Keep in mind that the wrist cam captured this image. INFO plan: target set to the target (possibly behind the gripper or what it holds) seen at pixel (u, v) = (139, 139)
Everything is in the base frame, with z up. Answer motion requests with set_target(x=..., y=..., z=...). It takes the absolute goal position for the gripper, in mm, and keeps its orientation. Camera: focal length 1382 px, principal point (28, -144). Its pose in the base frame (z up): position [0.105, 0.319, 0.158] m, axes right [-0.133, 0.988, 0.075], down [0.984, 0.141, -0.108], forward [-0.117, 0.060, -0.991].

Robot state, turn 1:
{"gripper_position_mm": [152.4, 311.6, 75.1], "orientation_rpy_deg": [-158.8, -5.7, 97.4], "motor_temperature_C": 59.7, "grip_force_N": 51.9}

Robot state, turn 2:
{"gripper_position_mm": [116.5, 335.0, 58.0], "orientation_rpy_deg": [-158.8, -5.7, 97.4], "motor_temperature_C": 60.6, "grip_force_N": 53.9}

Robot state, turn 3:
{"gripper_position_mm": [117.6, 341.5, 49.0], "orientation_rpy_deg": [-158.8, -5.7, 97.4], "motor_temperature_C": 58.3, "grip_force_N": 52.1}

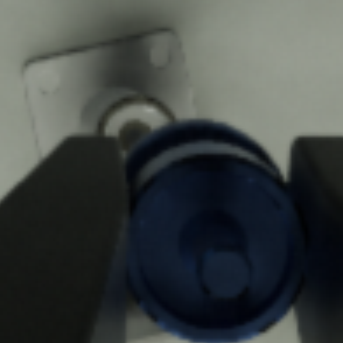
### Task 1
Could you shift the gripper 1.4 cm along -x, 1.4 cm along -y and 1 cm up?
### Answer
set_target(x=103.6, y=327.5, z=59.0)
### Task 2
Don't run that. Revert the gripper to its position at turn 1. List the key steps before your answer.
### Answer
Now at [117.6, 341.5, 49.0]
Move by [34.8, -29.9, 26.1]
x: 117.6 + 34.8 = 152.4
y: 341.5 - 29.9 = 311.6
z: 49.0 + 26.1 = 75.1
=> set_target(x=152.4, y=311.6, z=75.1)
